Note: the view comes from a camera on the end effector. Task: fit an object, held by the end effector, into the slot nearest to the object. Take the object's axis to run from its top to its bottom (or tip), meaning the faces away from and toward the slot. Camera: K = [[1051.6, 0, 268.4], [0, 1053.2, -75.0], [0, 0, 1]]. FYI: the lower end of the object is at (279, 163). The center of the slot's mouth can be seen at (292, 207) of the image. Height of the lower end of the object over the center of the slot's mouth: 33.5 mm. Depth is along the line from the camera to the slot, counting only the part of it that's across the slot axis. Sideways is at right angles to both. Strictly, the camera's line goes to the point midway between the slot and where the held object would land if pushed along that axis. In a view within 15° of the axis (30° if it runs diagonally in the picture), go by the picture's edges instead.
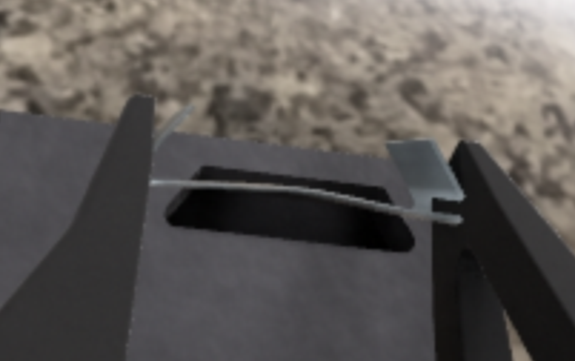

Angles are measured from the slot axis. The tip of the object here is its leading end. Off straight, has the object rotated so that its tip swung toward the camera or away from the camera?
Away from the camera
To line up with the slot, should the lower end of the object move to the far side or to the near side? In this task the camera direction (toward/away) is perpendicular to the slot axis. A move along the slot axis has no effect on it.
Far side
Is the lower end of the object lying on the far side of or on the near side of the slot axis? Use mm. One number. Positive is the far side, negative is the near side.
-7
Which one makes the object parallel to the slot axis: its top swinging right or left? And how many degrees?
Left, 10°
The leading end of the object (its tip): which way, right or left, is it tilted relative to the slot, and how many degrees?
Left, 10°
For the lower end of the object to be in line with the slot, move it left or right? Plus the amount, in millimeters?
Right, 6 mm
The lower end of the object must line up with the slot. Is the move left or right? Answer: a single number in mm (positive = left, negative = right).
-6
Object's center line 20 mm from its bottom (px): (305, 162)
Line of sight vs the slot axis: 19°
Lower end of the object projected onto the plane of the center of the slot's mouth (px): (248, 221)
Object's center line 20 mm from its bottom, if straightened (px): (303, 118)
